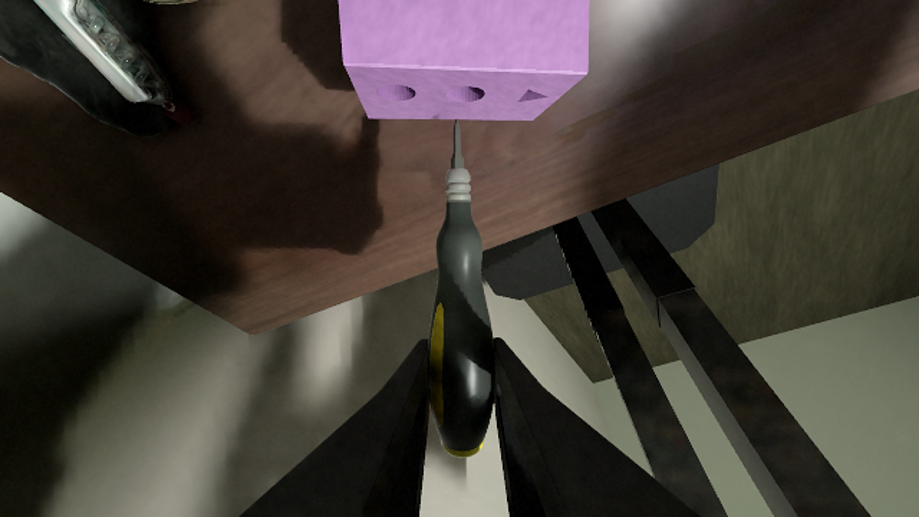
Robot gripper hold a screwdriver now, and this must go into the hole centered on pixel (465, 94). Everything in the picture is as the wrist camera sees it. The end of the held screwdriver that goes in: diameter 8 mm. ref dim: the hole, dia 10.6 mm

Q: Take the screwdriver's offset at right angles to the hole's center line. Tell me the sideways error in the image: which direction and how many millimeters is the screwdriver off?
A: Left, 2.9 mm

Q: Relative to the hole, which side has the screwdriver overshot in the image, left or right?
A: Left

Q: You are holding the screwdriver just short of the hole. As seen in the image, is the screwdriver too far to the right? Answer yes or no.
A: No

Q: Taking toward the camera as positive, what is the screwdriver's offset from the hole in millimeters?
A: -7.0 mm

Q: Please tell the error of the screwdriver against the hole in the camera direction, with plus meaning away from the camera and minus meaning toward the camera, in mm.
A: +7.0 mm

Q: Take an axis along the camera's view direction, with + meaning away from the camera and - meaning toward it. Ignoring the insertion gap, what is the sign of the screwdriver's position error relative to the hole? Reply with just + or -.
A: +
